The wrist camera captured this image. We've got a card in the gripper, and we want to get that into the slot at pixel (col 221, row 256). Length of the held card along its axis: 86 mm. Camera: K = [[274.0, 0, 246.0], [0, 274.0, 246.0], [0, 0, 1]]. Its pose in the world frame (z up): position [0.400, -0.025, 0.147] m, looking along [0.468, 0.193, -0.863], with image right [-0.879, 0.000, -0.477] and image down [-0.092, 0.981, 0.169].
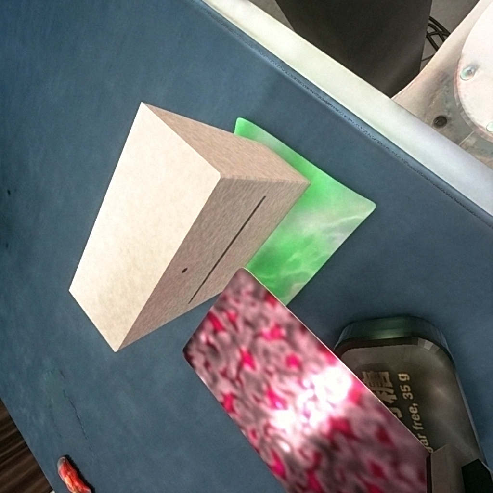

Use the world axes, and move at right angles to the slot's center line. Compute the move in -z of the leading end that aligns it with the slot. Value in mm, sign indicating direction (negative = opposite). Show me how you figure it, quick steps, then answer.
Move right ≈ 20.3 mm, along [-0.49, -0.63, -0.61]
Move away from the camera ≈ -3.2 mm, along [0.37, 0.48, -0.79]
z: 20.3 × -0.61 + -3.2 × -0.79 = -9.9 mm
Answer: 9.9
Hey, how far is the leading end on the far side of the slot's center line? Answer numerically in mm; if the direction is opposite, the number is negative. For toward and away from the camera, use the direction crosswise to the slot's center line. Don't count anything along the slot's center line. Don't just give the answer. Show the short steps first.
Leading end at (207, 313), slot at (221, 256)
Gap along the axis ≈ 12.7 mm
Pushed straight in, it lands at (187, 291)
Its miss has a component of 2.1 px away from the camera
Scale that way ≈ 0.67 px/mm
Offset = 2.1 / 0.67 = 3.1 mm
Answer: 3.1
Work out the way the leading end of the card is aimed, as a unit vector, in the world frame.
[0.81, -0.57, -0.08]
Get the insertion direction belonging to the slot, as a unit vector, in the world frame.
[0.79, -0.61, 0.00]
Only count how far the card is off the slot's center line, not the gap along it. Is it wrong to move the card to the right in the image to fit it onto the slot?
No
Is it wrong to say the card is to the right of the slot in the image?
Yes
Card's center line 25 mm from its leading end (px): (248, 361)
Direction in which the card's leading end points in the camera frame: [-0.68, -0.65, 0.34]
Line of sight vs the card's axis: 75°
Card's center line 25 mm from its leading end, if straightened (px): (249, 360)
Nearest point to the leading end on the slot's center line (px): (242, 277)
